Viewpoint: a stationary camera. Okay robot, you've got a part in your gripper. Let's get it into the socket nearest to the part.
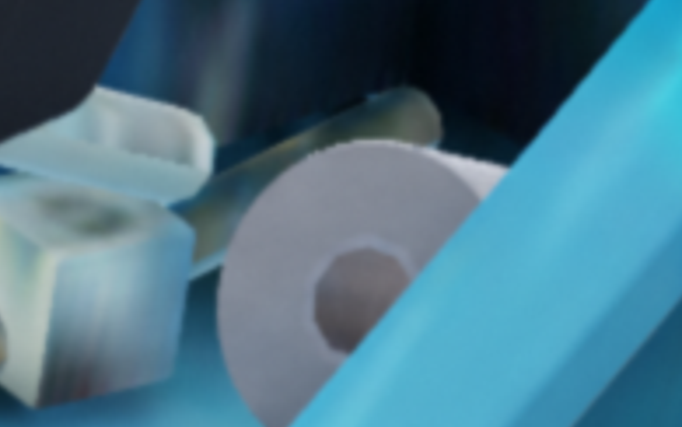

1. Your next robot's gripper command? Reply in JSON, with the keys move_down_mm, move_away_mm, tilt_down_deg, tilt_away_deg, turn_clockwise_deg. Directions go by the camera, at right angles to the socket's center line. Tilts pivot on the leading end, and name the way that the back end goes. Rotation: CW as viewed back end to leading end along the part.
{"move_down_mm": 5.7, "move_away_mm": 2.9, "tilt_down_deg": 0, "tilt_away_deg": 0, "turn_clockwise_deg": 0}
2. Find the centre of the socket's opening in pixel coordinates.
(364, 303)
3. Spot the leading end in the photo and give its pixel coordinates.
(174, 156)
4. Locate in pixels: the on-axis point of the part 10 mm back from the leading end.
(92, 136)
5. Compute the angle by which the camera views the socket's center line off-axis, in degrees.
25
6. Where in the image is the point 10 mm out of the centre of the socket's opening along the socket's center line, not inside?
(289, 288)
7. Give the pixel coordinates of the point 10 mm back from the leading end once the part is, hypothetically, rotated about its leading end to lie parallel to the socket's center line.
(92, 137)
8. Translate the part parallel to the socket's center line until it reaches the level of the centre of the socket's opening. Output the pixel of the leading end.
(431, 213)
